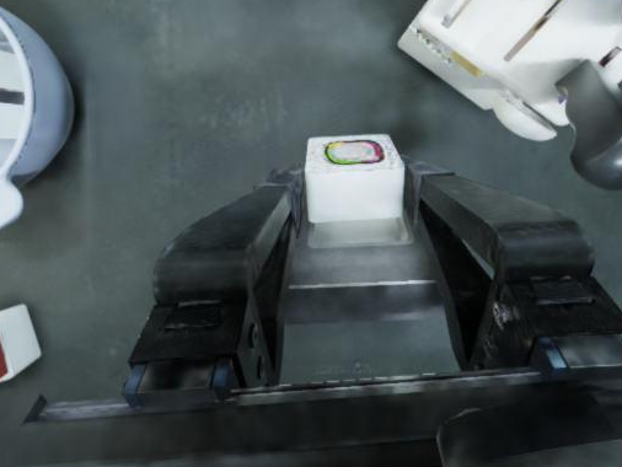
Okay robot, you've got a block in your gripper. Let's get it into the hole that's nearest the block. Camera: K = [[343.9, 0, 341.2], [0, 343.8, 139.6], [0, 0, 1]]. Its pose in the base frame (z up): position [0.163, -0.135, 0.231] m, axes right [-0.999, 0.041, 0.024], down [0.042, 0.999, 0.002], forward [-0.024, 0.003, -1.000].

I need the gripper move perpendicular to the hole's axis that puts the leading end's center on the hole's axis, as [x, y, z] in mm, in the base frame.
[-2.7, -0.6, -1.4]

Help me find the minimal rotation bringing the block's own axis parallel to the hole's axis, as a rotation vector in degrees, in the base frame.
[-1, 0, 0]

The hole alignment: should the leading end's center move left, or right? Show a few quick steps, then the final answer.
Leading end at [352, 195], hole at [358, 213]
Gap along the axis ≈ 10.7 mm
Pushed straight in, it lands at [352, 215]
Its miss has a component of 5.7 px left
Scale that way ≈ 2.2 px/mm
Offset = 5.7 / 2.2 = 2.6 mm
Final answer: Right

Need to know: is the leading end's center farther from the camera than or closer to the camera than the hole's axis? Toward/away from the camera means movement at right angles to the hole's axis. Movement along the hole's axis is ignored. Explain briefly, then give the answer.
Leading end at [352, 195], hole at [358, 213]
Gap along the axis ≈ 10.7 mm
Pushed straight in, it lands at [352, 215]
Its miss has a component of 2.2 px closer to the camera
Scale that way ≈ 1.34 px/mm
Offset = 2.2 / 1.34 = 1.6 mm
Final answer: Closer

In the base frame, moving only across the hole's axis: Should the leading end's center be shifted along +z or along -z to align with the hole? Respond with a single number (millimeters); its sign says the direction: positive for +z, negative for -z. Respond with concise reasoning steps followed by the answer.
Move right ≈ 2.6 mm, along [-1.00, 0.03, 0.06]
Move farther from the camera ≈ 1.7 mm, along [-0.07, -0.41, -0.91]
z: 2.6 × 0.06 + 1.7 × -0.91 = -1.4 mm
Final answer: -1.4

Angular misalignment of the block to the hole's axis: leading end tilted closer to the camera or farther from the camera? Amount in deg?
Closer, 1°

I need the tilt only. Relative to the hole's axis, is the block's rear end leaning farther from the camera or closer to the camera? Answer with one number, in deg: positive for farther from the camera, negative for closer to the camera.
1

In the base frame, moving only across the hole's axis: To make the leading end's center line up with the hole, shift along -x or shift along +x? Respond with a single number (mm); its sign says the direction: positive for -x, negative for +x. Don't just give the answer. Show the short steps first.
Move right ≈ 2.6 mm, along [-1.00, 0.03, 0.06]
Move farther from the camera ≈ 1.7 mm, along [-0.07, -0.41, -0.91]
x: 2.6 × -1.0 + 1.7 × -0.07 = -2.7 mm
Final answer: 2.7

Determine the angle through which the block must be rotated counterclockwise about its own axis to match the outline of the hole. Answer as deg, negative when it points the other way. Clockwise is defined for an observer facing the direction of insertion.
-2
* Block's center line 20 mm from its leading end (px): [351, 154]
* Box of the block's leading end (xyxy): [308, 173, 404, 224]
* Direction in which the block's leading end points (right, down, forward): [0.02, 0.92, 0.39]
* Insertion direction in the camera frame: [0.03, 0.91, 0.41]
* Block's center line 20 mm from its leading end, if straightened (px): [351, 155]
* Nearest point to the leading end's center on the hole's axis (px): [358, 193]
